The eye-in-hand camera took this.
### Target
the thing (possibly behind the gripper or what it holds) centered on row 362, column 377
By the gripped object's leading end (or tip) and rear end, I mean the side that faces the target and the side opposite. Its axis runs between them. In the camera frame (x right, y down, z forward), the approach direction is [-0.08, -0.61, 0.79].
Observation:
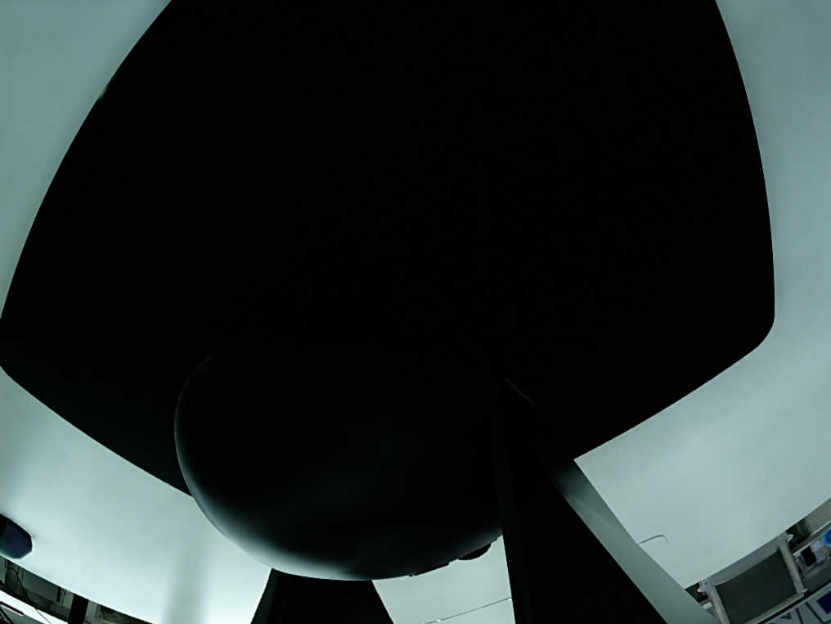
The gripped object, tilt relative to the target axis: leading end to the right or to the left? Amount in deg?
left, 6°
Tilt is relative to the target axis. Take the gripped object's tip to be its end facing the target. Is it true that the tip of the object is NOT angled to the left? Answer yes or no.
no
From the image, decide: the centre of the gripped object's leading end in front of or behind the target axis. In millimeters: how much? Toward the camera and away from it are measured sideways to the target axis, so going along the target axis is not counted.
in front, 0.5 mm
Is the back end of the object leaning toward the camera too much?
No
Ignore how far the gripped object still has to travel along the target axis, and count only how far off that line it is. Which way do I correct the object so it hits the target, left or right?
left
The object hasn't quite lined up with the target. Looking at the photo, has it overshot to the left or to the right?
It has overshot to the right.
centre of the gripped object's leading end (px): [383, 432]
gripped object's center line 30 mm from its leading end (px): [402, 550]
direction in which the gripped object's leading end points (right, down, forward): [-0.18, -0.71, 0.68]
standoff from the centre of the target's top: 25.3 mm
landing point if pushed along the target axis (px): [380, 361]
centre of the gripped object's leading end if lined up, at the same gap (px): [379, 433]
